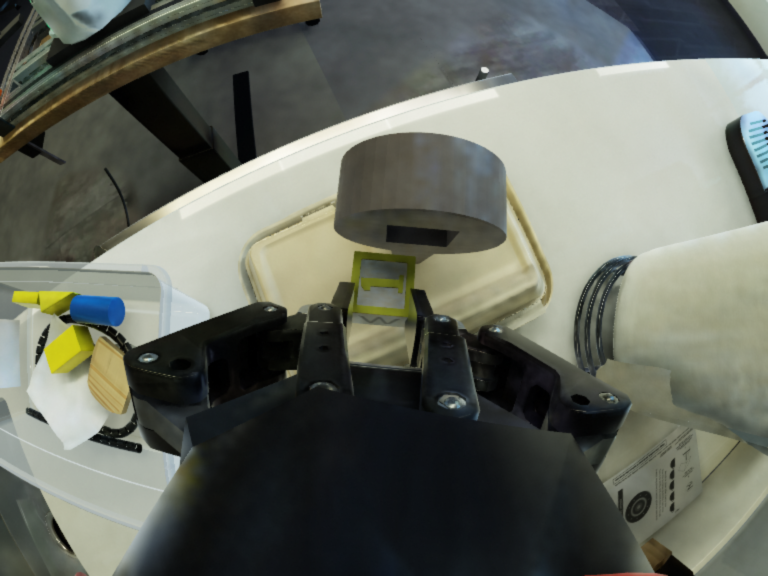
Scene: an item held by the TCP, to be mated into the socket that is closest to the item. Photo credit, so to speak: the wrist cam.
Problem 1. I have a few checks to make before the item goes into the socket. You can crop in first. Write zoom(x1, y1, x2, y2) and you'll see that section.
zoom(280, 190, 490, 400)
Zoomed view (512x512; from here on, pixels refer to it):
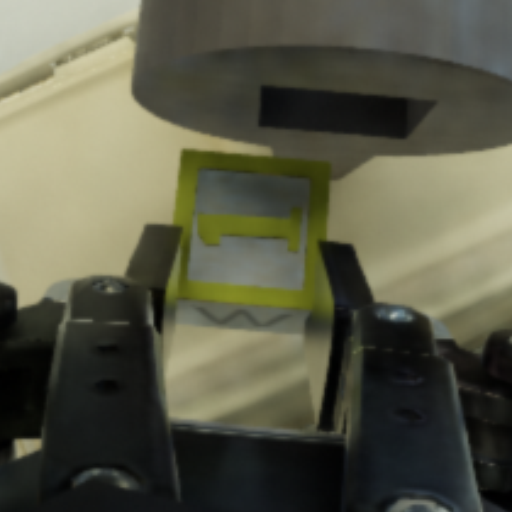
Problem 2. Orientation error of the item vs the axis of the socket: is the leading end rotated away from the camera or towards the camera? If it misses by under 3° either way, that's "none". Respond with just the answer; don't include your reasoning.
away
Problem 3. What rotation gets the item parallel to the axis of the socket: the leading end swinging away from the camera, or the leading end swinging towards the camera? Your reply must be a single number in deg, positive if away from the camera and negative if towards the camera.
-10
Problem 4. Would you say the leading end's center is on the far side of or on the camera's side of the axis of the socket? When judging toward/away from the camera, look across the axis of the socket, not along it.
far side
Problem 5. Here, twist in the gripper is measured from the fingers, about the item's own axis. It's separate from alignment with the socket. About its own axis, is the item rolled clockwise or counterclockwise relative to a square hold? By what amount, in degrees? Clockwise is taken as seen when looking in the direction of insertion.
2° counterclockwise
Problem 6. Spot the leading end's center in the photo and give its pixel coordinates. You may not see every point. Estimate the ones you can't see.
(253, 180)
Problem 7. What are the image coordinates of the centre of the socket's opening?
(340, 114)
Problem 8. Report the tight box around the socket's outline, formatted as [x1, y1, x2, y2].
[258, 85, 438, 139]
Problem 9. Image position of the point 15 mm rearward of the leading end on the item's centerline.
(247, 250)
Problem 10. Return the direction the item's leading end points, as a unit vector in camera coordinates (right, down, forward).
[0.08, -0.96, 0.26]
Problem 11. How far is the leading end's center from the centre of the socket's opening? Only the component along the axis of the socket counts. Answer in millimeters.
11.8 mm
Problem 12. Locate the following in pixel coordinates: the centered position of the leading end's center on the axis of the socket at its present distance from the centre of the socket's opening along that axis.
(336, 174)
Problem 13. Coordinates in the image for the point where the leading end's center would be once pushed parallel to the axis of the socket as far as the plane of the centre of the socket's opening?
(257, 125)
